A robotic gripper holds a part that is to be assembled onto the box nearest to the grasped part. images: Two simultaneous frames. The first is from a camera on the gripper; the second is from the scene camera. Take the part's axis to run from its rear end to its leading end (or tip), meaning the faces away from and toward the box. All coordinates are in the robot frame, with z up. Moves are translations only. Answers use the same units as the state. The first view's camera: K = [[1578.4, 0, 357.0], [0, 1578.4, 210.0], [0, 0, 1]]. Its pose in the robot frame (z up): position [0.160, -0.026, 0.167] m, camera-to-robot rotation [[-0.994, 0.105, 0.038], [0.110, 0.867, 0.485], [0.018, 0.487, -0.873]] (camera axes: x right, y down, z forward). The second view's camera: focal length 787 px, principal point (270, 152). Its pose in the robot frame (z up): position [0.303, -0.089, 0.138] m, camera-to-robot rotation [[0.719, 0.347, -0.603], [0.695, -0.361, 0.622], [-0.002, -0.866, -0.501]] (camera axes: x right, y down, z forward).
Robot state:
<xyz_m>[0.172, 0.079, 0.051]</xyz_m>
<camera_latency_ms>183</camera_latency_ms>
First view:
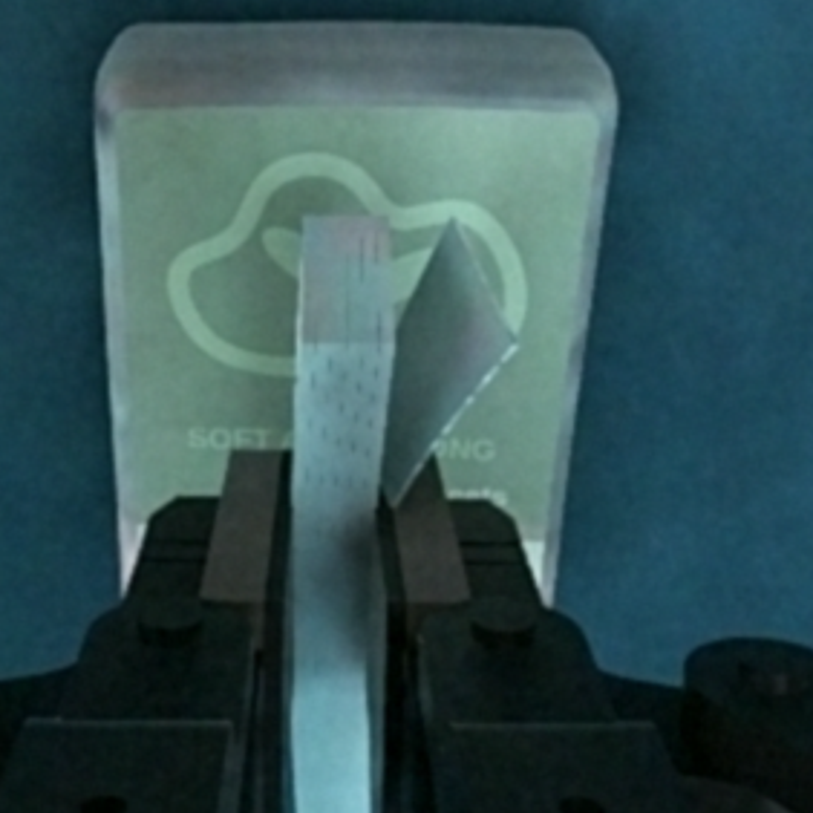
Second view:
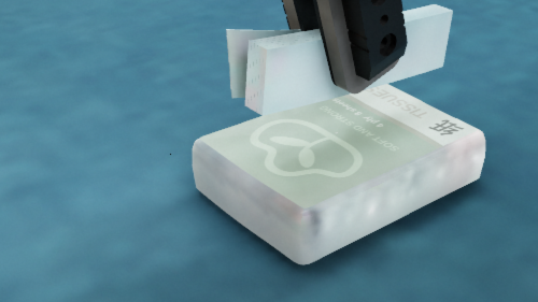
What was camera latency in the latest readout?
183 ms
